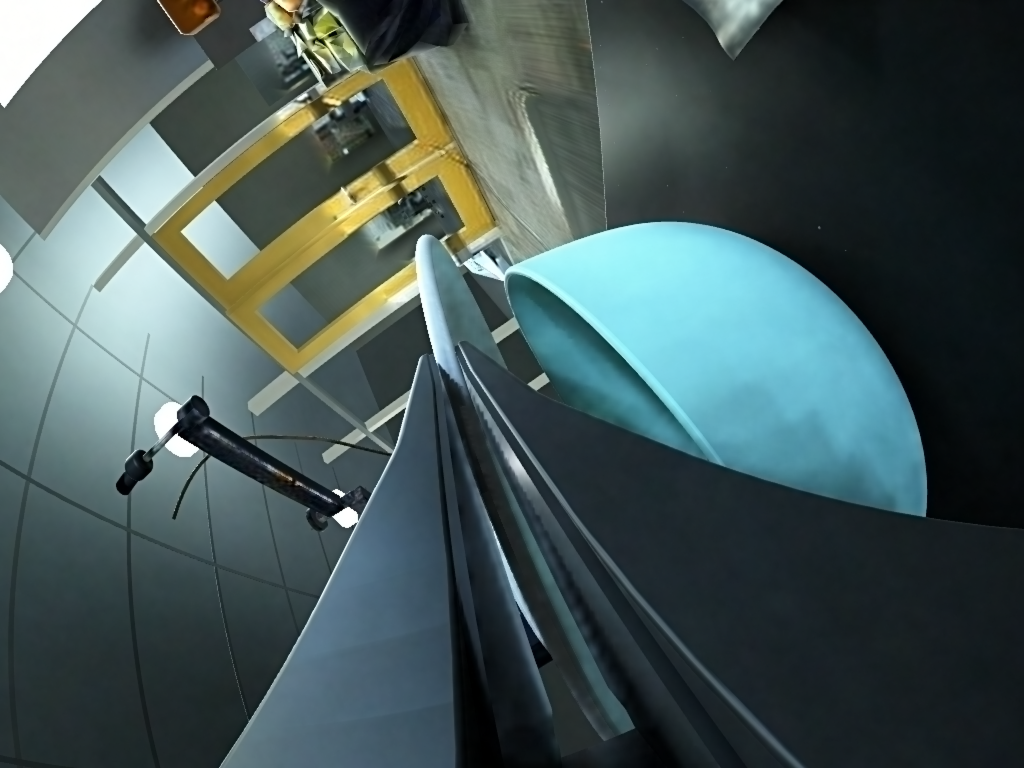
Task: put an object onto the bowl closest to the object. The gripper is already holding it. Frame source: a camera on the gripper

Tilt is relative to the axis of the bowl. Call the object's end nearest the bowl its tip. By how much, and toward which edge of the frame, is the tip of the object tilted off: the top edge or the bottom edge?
13.1° toward the bottom edge
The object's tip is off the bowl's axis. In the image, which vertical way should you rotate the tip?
Up
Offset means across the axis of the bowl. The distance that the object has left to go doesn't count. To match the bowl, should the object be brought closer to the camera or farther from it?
Closer
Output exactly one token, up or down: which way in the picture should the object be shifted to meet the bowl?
down
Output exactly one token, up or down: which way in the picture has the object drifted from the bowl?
up
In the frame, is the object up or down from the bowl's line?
It's up from the line in the frame.
